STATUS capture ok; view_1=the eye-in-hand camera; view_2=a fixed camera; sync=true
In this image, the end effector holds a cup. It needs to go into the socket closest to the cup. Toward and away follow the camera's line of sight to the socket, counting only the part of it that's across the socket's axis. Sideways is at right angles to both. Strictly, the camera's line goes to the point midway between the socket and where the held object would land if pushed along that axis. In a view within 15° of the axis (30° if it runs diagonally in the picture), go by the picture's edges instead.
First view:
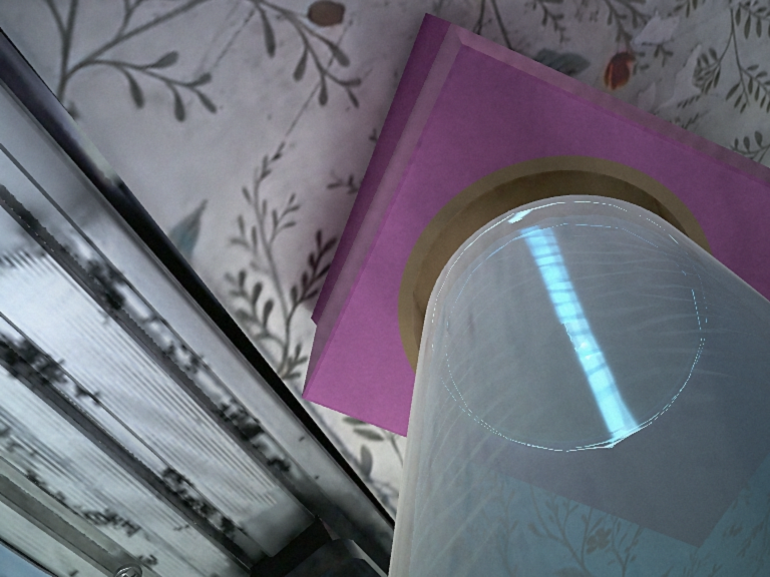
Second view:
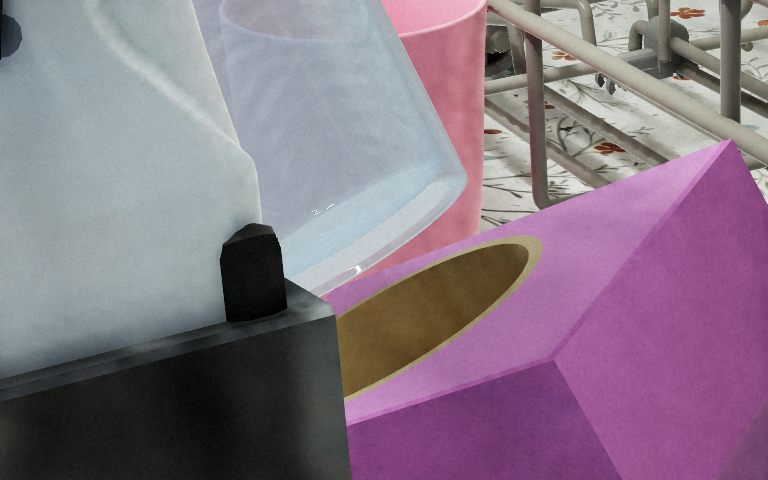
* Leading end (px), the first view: x=567, y=332
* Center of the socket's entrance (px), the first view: x=556, y=310
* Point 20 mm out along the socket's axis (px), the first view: x=570, y=346
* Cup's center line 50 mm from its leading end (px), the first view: x=615, y=453
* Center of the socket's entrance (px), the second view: x=387, y=329
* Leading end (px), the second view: x=343, y=254
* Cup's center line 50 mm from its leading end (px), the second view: x=229, y=65
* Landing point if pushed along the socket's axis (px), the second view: x=386, y=325
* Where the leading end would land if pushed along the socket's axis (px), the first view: x=553, y=297
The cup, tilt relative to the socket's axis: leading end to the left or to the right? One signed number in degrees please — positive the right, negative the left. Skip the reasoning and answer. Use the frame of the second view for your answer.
1
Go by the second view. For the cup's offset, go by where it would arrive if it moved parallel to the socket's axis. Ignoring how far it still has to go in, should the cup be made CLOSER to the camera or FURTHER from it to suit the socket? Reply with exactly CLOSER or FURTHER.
CLOSER
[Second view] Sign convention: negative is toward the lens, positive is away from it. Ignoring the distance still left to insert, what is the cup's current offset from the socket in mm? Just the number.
3.6
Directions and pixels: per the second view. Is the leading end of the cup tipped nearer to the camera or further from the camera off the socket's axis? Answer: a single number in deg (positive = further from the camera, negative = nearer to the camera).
-1
